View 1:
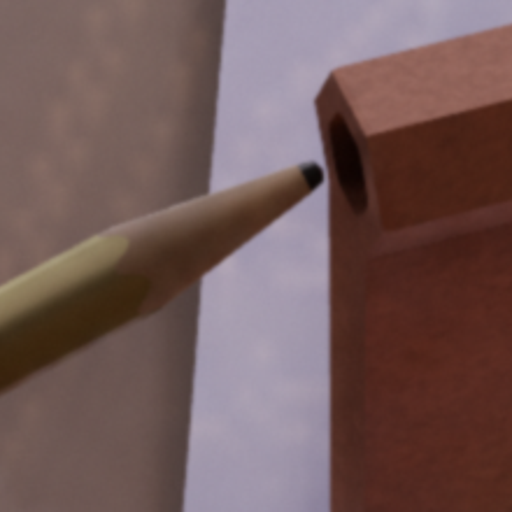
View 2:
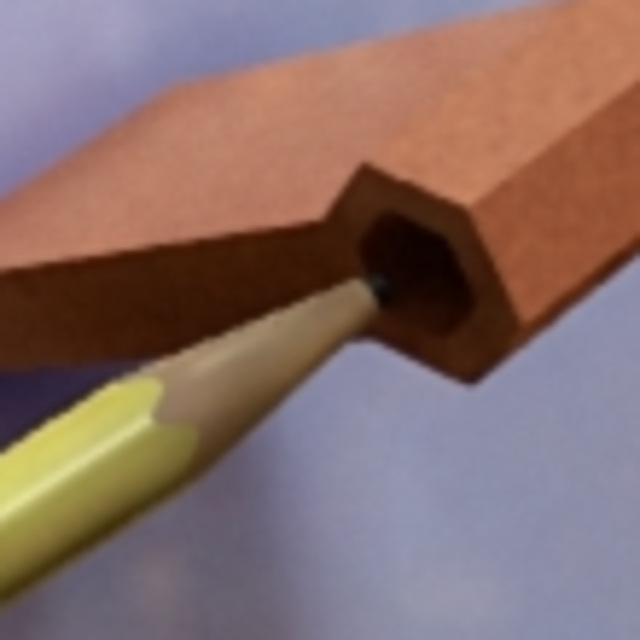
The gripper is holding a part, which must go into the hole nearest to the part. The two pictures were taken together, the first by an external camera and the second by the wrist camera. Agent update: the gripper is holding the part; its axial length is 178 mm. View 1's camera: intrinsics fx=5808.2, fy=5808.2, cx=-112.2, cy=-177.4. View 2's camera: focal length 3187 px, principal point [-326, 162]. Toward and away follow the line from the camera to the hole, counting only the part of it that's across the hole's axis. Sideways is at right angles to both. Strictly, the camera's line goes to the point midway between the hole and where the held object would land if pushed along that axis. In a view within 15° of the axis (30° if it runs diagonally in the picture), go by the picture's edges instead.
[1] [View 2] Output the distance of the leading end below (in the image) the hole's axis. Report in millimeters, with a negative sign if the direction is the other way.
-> -1
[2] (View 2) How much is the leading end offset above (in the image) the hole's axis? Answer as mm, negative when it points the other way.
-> 1
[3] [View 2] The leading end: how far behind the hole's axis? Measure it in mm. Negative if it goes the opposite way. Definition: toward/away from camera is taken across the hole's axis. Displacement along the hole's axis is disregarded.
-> 0
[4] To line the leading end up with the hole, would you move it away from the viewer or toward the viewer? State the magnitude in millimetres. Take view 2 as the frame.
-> 0 mm
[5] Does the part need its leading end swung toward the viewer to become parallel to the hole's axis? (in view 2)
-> no
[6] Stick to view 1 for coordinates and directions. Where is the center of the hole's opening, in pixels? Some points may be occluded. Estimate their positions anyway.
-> [348, 165]
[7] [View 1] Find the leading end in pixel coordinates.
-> [322, 168]
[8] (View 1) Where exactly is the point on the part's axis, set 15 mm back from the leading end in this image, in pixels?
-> [147, 262]
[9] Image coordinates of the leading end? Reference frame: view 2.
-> [388, 282]
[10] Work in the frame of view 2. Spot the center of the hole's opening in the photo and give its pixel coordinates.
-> [415, 275]
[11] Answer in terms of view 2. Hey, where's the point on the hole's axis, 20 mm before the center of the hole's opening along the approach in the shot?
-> [185, 448]
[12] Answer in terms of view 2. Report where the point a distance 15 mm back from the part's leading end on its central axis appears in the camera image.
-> [178, 418]
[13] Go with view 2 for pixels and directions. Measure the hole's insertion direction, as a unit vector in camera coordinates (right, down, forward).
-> [0.75, -0.46, 0.48]
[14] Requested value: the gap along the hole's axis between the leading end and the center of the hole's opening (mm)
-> 2
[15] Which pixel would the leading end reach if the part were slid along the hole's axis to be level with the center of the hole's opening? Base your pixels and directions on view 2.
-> [408, 267]
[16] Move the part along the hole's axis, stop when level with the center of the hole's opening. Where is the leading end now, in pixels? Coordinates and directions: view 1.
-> [345, 162]
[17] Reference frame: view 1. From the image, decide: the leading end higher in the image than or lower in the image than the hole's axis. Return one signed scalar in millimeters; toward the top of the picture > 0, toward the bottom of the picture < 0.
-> 0
